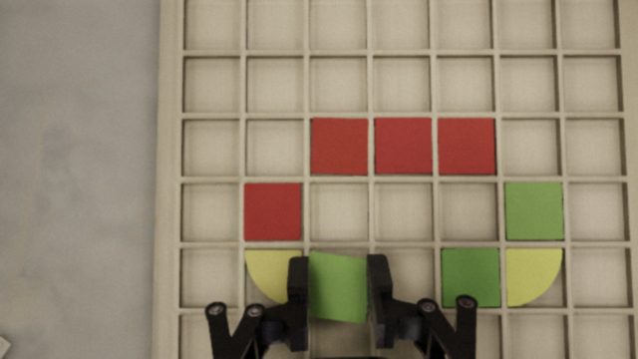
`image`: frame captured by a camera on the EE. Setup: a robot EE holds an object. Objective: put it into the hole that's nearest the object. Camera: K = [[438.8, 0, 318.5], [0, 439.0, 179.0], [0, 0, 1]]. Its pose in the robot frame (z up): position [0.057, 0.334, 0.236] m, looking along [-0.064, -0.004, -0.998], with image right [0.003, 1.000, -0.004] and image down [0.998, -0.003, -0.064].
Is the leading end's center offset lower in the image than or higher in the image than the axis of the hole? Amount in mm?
Lower, 0.9 mm
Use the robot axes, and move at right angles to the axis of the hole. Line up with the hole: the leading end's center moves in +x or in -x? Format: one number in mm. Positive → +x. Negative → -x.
-0.8
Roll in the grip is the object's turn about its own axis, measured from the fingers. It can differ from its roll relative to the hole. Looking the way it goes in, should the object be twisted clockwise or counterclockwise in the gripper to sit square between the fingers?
It should be twisted counterclockwise in the gripper.
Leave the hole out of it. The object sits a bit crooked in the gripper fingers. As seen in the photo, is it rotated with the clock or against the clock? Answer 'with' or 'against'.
with
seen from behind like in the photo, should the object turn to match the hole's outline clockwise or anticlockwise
anticlockwise
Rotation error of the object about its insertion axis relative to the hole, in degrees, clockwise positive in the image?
+8
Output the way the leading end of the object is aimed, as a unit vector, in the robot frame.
[-0.02, 0.00, -1.00]
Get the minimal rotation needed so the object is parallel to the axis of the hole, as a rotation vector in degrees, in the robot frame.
[0, -1, 0]
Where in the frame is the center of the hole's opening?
(339, 278)
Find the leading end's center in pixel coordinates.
(337, 286)
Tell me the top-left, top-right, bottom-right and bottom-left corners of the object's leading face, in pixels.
(310, 250), (372, 259), (364, 321), (302, 313)
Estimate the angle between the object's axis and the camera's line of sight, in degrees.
12°
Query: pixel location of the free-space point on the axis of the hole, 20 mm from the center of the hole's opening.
(341, 286)
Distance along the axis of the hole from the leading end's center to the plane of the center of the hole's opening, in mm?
Unclear from nearly end-on: roughly 9 to 31 mm. A look from the side would help.
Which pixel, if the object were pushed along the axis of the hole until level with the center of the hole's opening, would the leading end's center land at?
(335, 280)
